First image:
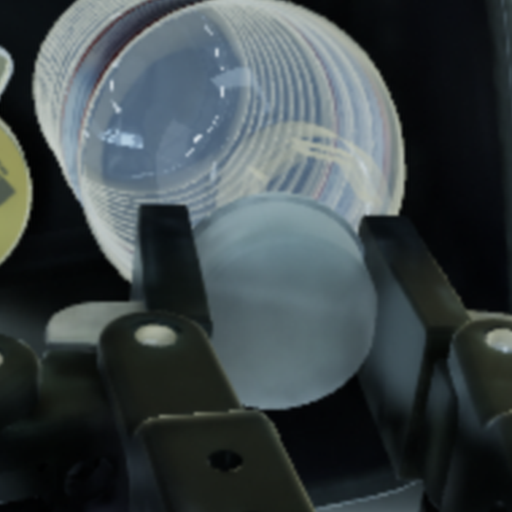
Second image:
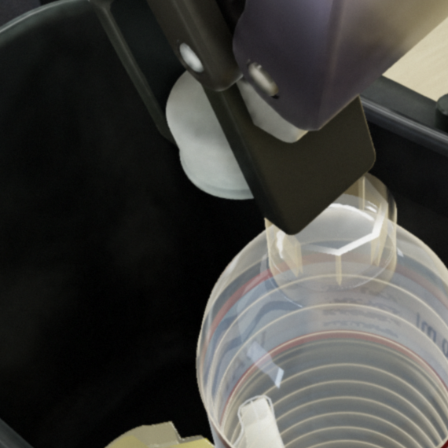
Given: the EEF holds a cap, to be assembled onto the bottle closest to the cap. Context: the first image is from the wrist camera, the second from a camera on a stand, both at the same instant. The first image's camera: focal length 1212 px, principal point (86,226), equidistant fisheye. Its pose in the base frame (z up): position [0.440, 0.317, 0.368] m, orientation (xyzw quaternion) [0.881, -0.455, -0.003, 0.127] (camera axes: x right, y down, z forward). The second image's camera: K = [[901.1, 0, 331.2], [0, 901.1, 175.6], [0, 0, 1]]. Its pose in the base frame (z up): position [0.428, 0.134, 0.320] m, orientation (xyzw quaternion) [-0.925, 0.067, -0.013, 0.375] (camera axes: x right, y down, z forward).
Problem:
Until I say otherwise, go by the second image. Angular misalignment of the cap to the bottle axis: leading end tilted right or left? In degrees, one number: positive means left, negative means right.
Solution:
-12
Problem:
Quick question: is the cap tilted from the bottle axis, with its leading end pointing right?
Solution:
Yes
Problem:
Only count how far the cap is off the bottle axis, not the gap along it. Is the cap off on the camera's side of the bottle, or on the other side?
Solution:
the other side
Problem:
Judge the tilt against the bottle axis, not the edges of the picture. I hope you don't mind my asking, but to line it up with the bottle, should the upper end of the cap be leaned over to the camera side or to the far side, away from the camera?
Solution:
Far side
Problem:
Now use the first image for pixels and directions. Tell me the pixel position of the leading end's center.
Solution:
(269,286)
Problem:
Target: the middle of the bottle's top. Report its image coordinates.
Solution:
(316,216)
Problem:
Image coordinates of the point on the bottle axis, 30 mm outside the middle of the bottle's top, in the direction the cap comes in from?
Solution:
(381,266)
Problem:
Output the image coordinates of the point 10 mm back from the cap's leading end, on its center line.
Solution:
(279,319)
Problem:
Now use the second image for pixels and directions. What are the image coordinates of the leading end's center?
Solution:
(258,137)
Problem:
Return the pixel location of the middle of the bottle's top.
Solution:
(330,210)
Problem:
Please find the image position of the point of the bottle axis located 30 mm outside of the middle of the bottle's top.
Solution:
(325,90)
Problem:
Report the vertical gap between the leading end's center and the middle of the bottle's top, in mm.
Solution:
15.9 mm
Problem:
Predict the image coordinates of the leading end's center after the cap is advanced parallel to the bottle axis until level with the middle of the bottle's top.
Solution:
(265,196)
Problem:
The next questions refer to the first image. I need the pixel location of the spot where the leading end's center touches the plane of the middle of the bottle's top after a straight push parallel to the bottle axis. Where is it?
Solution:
(243,258)
